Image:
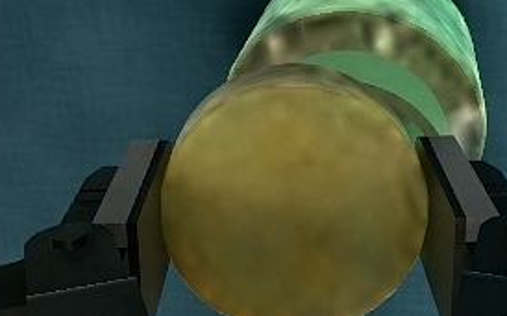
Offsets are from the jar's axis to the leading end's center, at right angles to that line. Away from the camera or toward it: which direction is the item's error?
Toward the camera.
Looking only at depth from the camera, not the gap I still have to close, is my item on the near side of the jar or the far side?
It's on the near side.
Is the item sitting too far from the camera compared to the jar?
No
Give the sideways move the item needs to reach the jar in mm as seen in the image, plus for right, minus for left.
+9.0 mm
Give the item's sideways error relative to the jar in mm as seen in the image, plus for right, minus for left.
-9.0 mm
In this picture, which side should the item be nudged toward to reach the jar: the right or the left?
It should be nudged toward the right.
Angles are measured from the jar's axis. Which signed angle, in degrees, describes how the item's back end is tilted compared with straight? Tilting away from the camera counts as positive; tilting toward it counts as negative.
-14°
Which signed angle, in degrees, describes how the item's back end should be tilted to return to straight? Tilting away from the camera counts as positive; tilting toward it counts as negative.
+14°
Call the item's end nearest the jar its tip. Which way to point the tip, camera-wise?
Toward the camera.
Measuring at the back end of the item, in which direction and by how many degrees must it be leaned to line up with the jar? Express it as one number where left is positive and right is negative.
+7°
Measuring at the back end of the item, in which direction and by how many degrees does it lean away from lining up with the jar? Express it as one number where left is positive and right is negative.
-7°
